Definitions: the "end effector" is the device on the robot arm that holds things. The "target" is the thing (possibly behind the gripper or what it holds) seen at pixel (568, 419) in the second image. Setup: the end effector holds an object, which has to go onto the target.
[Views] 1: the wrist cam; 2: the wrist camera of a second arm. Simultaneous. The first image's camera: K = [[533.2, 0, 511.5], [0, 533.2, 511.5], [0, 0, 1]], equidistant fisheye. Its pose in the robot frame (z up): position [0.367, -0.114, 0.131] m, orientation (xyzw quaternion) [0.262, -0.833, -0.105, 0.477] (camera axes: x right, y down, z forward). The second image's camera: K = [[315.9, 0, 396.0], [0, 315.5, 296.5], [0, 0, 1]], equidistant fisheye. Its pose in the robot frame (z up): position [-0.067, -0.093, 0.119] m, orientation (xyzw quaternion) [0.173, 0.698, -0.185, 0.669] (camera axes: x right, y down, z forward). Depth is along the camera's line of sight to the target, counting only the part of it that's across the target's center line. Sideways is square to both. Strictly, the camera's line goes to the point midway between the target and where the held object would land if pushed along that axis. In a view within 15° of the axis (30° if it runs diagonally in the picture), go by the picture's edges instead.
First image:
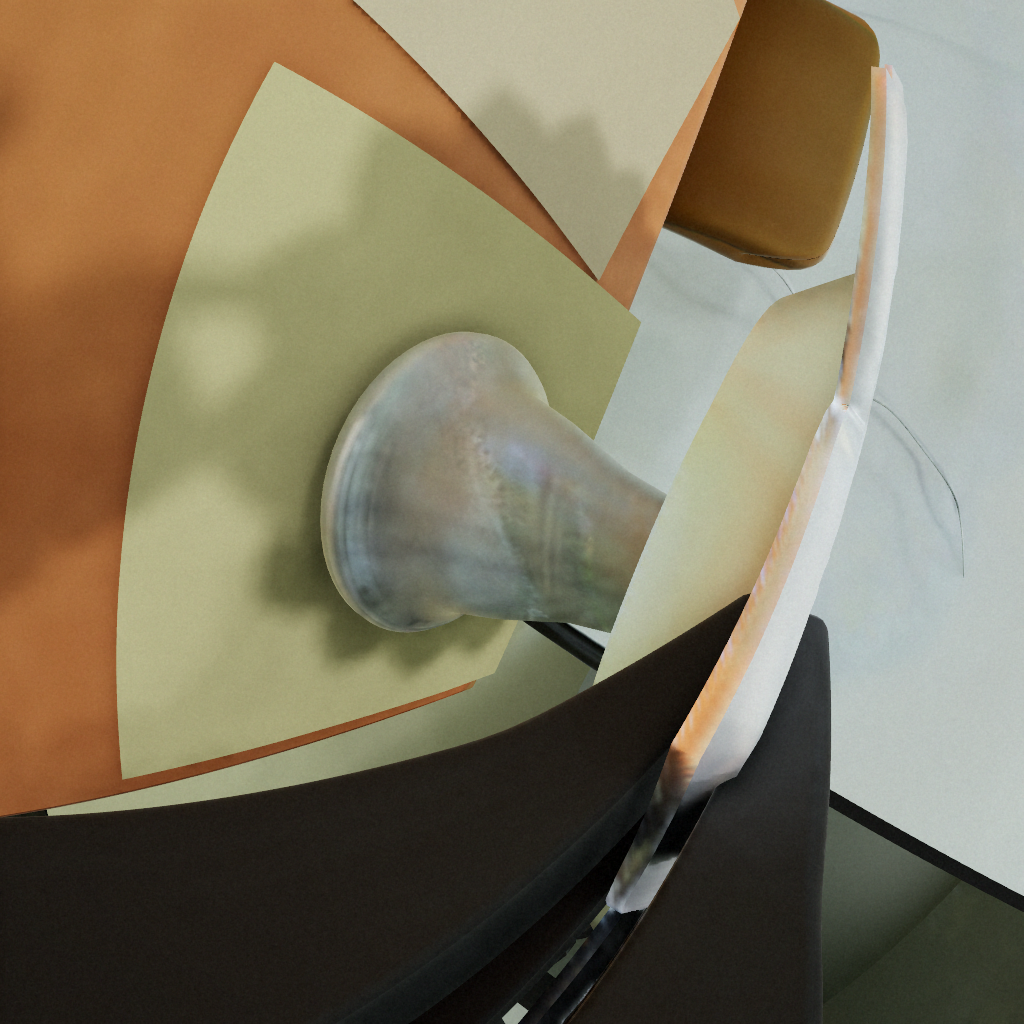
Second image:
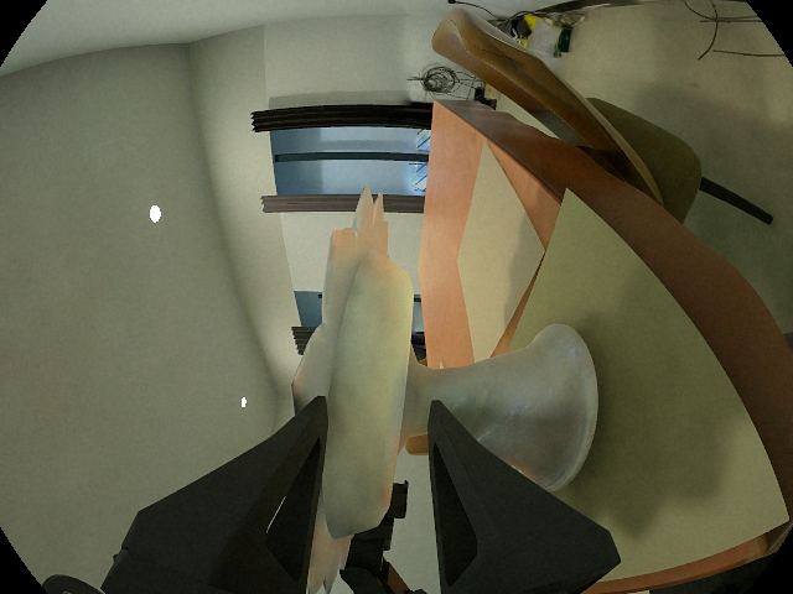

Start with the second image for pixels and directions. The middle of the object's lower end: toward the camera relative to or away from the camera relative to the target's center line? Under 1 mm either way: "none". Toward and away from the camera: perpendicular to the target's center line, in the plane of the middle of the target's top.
Away

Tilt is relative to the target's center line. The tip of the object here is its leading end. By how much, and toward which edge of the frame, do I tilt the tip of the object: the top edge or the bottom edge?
6° toward the top edge

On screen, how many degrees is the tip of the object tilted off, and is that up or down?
6°, down

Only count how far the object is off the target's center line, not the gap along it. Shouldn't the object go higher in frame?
No

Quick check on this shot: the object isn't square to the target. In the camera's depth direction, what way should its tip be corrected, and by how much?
Away from the camera, 3°

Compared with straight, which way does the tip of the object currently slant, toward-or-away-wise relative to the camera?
Toward the camera
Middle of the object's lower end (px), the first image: (449, 486)
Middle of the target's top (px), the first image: (424, 502)
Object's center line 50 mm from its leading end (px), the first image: (537, 522)
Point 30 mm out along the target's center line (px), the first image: (467, 529)
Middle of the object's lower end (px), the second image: (551, 407)
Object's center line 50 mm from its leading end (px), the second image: (496, 406)
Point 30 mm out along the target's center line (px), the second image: (538, 422)
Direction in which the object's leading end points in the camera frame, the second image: [0.99, 0.11, -0.05]
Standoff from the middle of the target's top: 12.4 mm
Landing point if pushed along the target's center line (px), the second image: (563, 406)
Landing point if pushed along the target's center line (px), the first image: (432, 476)
